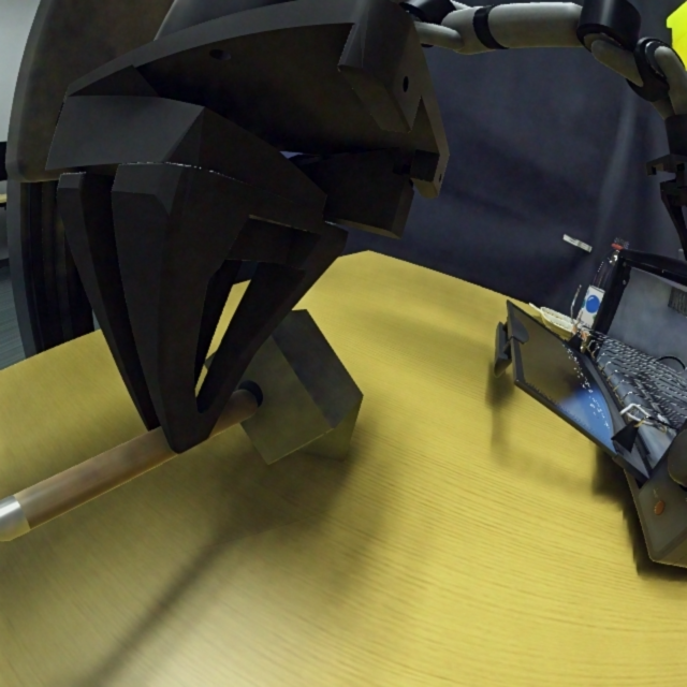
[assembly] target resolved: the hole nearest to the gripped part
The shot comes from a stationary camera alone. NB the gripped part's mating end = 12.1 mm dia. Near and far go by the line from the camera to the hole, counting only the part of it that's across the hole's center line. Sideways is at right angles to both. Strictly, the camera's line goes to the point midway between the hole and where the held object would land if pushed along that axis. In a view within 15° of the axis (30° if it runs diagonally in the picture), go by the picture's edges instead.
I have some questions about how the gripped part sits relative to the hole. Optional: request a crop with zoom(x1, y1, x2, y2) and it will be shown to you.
zoom(180, 350, 290, 460)
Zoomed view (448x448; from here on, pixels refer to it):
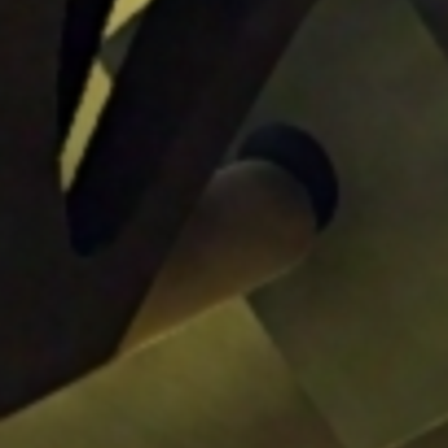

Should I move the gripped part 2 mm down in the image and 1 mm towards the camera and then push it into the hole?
No. That move goes the wrong way. Move the gripped part 2 mm up in the image and 1 mm towards the camera. Then guide it straight in.
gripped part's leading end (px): (274, 210)
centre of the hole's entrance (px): (285, 182)
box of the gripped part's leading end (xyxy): [228, 156, 322, 264]
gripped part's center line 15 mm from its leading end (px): (187, 254)
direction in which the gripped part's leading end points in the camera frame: [0.31, -0.13, 0.94]
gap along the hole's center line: 2 mm
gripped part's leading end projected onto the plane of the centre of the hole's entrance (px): (286, 204)
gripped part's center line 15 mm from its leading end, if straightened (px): (190, 253)
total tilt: 1°
